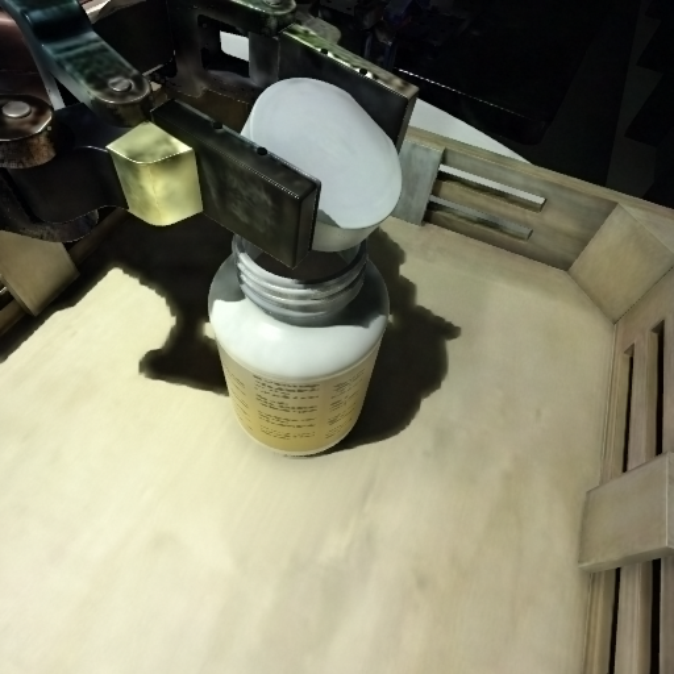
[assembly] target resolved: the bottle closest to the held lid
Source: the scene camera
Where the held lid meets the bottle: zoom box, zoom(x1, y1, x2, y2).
zoom(160, 70, 410, 320)
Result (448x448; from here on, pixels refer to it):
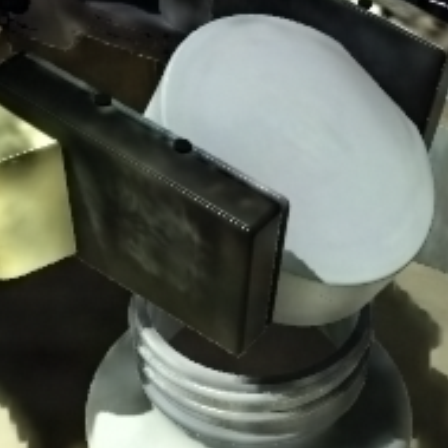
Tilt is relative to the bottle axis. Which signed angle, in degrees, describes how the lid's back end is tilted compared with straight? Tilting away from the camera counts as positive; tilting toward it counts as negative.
-16°
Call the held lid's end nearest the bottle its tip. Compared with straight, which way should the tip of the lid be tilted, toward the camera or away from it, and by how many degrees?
Toward the camera, 16°
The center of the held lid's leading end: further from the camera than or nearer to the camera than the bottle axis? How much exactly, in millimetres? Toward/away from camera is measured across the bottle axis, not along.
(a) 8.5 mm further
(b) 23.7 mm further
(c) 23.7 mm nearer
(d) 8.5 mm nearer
a
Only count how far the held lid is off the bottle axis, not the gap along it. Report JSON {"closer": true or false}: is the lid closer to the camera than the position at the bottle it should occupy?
{"closer": false}
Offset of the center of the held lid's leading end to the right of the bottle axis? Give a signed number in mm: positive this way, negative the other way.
1.9
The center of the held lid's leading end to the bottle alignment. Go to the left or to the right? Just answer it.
left
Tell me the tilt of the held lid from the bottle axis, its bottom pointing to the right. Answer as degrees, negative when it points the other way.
-23
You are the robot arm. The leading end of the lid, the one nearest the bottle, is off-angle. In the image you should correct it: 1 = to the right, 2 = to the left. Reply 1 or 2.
1
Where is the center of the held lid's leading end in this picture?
[273, 196]
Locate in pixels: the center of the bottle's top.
[256, 296]
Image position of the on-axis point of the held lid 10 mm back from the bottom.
[304, 153]
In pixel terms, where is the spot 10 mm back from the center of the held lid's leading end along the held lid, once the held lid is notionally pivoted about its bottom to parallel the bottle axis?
[275, 132]
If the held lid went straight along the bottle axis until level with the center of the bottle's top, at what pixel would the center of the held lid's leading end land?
[270, 257]
